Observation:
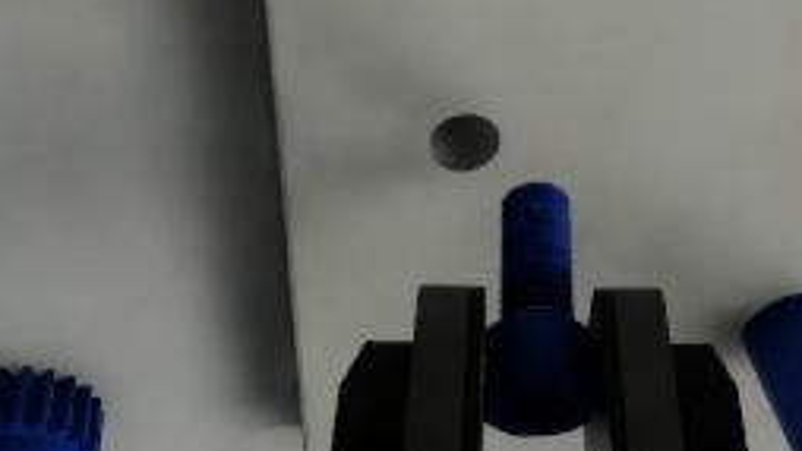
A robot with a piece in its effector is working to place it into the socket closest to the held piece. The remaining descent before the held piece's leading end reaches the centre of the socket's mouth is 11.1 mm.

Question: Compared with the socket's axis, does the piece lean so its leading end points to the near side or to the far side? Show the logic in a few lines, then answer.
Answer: If it were straight, the piece would be seen about 44° from end-on
It's seen about 49° from end-on
Its back end leans 49 - 44 = 5° to the far side, so its leading end points to the near side
Final answer: near side
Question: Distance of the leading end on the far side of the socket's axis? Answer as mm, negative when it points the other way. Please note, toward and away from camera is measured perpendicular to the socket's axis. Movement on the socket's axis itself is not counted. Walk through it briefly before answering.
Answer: Leading end at [535, 203], socket at [464, 144]
Gap along the axis ≈ 11.1 mm
Pushed straight in, it lands at [517, 146]
Its miss has a component of 16.2 px to the far side
Scale that way ≈ 6.03 px/mm
Offset = 16.2 / 6.03 = 2.7 mm
Final answer: 2.7
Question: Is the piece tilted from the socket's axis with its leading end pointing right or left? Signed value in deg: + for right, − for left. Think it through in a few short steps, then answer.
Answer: Leading end at [535, 203]
20 mm back along its center line: [537, 342]
If it were straight, that would be at [575, 326]
The difference has a component of 40.9 px left
At about 9.27 px/mm, that's 40.9 / 9.27 = 4.4 mm
Its back end leans asin(4.4 / 20) = 13° that way, so its leading end points right
Final answer: 13
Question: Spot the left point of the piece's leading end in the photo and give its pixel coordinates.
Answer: [501, 207]
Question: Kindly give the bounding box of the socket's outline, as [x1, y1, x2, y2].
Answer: [428, 115, 498, 171]
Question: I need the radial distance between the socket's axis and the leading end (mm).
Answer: 6.9 mm
